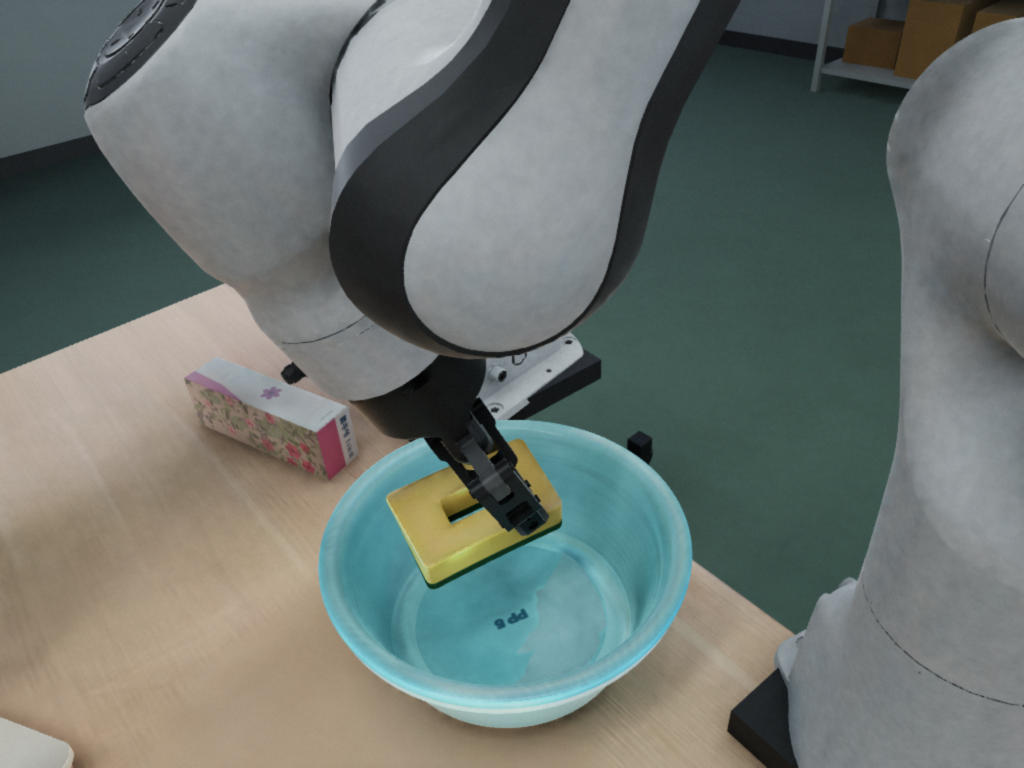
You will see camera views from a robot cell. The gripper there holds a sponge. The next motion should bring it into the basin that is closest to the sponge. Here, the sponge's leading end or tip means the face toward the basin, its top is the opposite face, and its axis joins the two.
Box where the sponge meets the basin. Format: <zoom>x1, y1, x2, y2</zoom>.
<zoom>190, 148, 810, 768</zoom>
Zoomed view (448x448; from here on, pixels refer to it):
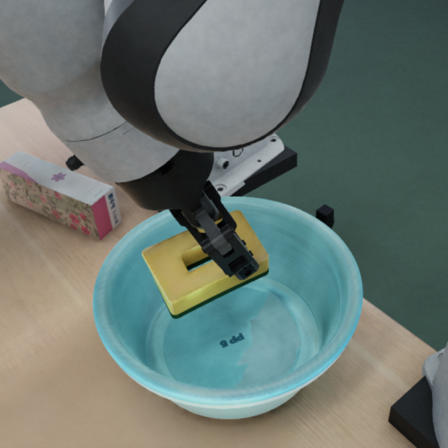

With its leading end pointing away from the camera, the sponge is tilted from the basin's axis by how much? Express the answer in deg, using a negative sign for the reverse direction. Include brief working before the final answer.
Leading end at (208, 270)
20 mm back along its center line: (205, 258)
If it were straight, that would be at (207, 255)
The difference has a component of 2.3 px towards the camera
At about 0.78 px/mm, that's 2.3 / 0.78 = 2.9 mm
Its top leans asin(2.9 / 20) = 8° that way, so its leading end points away from the camera
So: 8

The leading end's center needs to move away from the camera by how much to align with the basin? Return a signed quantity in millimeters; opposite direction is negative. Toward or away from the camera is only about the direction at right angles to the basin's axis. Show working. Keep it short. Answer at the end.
Leading end at (208, 270), basin at (227, 286)
Gap along the axis ≈ 10.1 mm
Pushed straight in, it lands at (209, 278)
Its miss has a component of 10.2 px away from the camera
Scale that way ≈ 0.8 px/mm
Offset = 10.2 / 0.8 = 12.7 mm
So: -12.7

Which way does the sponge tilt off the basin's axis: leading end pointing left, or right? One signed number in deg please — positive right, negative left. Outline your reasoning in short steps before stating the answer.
Leading end at (208, 270)
20 mm back along its center line: (205, 258)
If it were straight, that would be at (207, 255)
The difference has a component of 1.2 px left
At about 1.1 px/mm, that's 1.2 / 1.1 = 1.1 mm
Its top leans asin(1.1 / 20) = 3° that way, so its leading end points right
So: 3
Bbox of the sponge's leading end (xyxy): [147, 226, 271, 321]
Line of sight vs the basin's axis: 42°
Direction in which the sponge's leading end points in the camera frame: [0.10, 0.70, 0.70]
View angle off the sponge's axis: 36°
